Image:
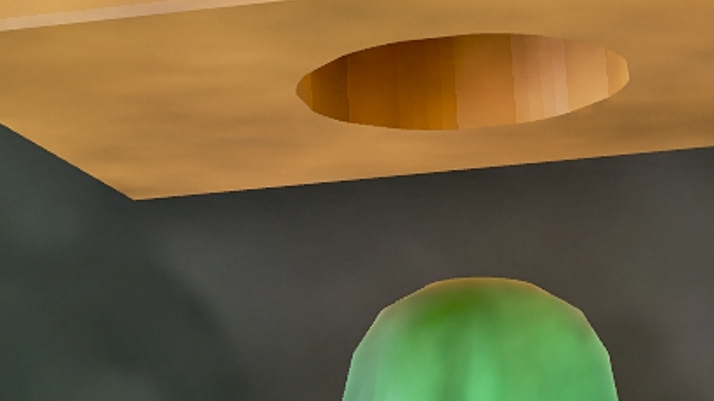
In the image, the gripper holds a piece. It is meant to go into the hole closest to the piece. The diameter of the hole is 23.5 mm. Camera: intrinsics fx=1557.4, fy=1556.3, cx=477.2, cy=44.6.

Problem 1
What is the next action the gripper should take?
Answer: Swing the piece's tail end 4 degrees right and 4 degrees farther from the camera, pivoting on its leading end. Move the piece 3.7 mm closer to the camera. Then guide it straight in.
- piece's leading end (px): (481, 285)
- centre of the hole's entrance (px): (464, 86)
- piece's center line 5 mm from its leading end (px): (481, 355)
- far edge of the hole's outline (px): (466, 128)
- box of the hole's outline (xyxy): [296, 33, 629, 129]
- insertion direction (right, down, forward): [-0.06, -0.95, 0.31]
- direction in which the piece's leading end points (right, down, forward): [0.00, -0.93, 0.37]
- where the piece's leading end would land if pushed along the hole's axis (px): (469, 100)
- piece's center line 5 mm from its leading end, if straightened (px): (485, 356)
